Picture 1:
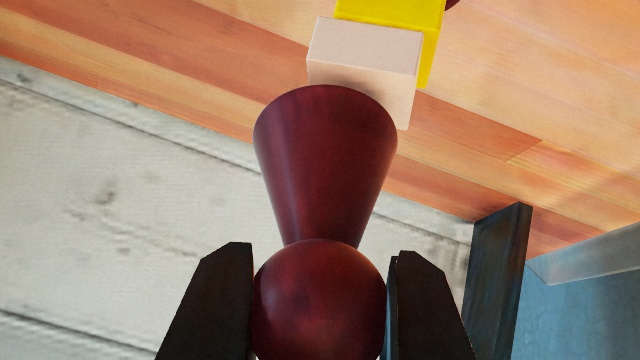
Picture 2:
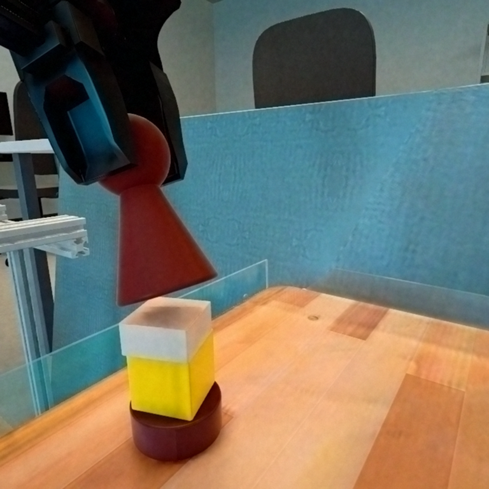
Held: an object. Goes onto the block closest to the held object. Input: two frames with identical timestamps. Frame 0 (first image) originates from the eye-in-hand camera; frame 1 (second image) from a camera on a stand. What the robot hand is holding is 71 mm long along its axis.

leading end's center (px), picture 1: (325, 139)
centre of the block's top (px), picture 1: (359, 97)
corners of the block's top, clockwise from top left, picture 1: (304, 58), (416, 77), (407, 131), (311, 114)
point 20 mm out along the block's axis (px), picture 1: (344, 162)
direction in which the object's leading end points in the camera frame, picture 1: [0.03, -0.72, 0.69]
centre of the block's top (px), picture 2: (167, 311)
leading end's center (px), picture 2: (169, 292)
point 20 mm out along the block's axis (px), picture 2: (164, 265)
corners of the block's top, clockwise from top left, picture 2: (117, 323), (152, 295), (211, 300), (186, 330)
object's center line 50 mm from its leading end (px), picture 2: (133, 169)
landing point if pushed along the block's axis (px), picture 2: (171, 319)
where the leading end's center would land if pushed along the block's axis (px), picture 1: (334, 103)
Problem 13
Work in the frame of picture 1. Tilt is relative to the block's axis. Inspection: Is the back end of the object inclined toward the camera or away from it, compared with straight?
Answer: The back end is inclined 21° toward the camera.
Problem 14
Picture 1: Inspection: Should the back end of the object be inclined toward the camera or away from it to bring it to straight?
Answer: The back end should be inclined 21° away from the camera.
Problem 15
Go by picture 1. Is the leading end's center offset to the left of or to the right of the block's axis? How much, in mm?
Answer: left, 6.5 mm
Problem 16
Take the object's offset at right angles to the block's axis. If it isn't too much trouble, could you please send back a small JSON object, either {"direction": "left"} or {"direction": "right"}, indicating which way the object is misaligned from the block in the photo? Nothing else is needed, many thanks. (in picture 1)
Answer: {"direction": "left"}
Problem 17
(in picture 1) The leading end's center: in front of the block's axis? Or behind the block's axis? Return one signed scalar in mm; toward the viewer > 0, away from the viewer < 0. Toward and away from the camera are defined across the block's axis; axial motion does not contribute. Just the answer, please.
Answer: -6.1
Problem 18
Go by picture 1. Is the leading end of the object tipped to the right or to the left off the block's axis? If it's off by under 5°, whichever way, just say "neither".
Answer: left
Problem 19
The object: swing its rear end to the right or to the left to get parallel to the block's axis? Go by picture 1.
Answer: left
